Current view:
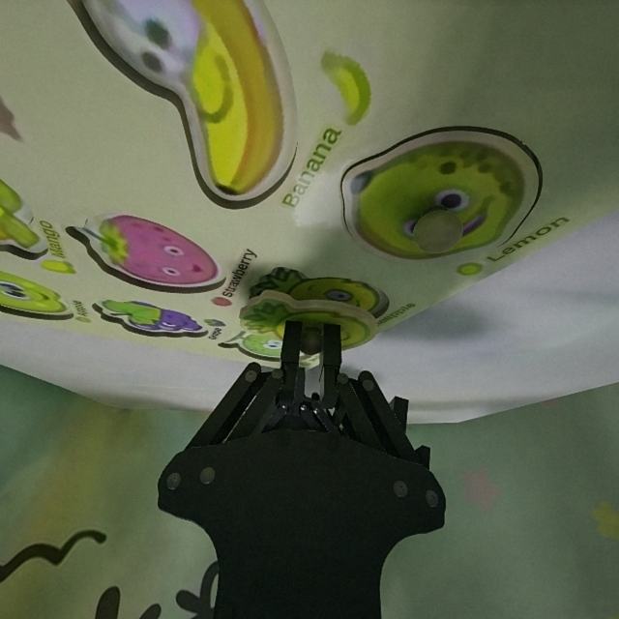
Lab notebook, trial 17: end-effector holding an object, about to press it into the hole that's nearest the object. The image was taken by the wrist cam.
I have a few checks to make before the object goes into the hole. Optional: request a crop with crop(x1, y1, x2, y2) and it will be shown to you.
crop(190, 210, 430, 450)
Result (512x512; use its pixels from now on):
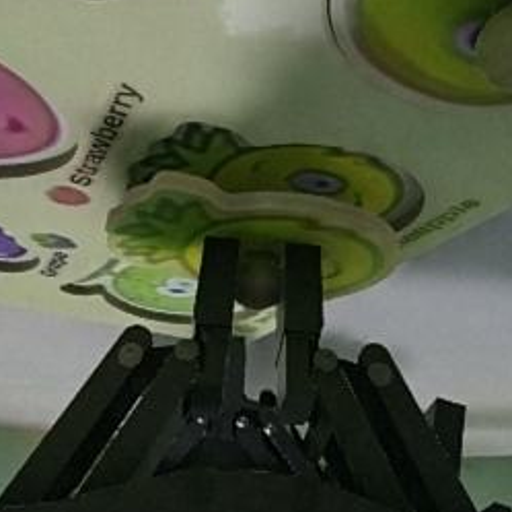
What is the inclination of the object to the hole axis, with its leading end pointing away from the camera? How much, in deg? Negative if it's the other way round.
1
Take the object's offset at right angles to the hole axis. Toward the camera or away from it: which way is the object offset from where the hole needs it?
Away
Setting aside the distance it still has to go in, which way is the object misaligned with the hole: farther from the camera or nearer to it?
Farther
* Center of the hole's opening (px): (276, 199)
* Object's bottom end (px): (253, 238)
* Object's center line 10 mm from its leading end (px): (250, 281)
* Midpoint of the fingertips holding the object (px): (258, 258)
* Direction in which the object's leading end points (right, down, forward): [0.06, -0.89, 0.46]
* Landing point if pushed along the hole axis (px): (255, 209)
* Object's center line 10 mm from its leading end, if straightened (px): (250, 281)
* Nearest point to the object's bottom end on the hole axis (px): (274, 229)
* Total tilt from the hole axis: 1 degree
